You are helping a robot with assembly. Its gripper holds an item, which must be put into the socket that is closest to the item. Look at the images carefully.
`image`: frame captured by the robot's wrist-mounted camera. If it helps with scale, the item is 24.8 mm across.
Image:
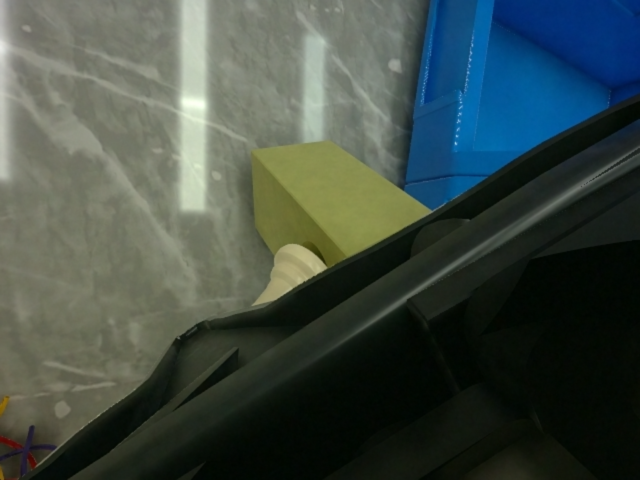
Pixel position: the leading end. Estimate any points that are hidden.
(309, 272)

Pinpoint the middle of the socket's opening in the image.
(314, 277)

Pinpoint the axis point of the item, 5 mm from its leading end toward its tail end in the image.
(299, 282)

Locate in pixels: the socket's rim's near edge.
(329, 273)

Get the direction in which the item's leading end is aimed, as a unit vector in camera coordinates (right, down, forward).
[0.64, -0.56, 0.52]

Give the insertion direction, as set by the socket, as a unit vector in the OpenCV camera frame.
[0.89, -0.22, 0.41]

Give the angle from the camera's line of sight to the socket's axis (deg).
68.4°

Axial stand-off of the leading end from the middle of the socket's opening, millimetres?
6 mm

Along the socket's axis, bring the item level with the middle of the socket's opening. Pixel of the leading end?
(326, 268)

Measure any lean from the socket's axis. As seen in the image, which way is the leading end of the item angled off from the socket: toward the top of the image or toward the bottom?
top

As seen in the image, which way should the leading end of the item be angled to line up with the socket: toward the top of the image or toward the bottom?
bottom

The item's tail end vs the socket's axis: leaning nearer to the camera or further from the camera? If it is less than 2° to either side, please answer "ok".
Nearer

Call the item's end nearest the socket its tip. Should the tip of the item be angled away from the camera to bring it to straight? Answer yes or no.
no

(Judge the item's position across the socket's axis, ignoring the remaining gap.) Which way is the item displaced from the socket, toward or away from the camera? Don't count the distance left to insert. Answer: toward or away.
toward

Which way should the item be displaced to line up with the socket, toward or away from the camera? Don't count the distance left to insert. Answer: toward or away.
away

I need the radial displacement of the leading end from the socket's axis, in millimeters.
12 mm
